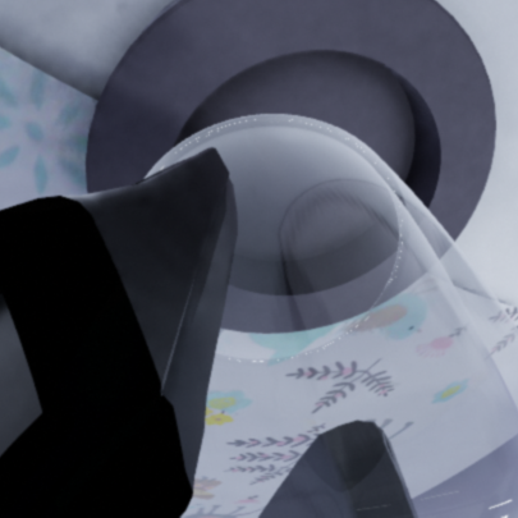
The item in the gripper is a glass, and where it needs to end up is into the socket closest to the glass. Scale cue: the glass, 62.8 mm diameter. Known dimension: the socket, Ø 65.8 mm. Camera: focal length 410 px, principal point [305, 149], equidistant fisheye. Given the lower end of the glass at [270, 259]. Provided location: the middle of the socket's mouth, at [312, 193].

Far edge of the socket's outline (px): [339, 285]
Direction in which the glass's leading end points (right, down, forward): [-0.21, -0.26, 0.94]
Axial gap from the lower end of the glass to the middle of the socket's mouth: 10.3 mm
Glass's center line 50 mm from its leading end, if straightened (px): [337, 488]
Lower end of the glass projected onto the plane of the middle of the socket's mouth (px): [263, 230]
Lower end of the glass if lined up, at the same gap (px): [325, 220]
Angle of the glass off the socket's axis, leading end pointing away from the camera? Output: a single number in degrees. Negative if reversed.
11
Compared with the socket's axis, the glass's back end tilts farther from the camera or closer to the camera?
Closer
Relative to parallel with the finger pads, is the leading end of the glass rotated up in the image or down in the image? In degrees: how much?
Up, 2°
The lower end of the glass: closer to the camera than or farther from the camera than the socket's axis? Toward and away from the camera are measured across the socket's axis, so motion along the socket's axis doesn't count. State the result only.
Farther
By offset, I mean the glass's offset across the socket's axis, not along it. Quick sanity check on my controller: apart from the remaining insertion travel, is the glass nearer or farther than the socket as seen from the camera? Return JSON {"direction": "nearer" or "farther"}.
{"direction": "farther"}
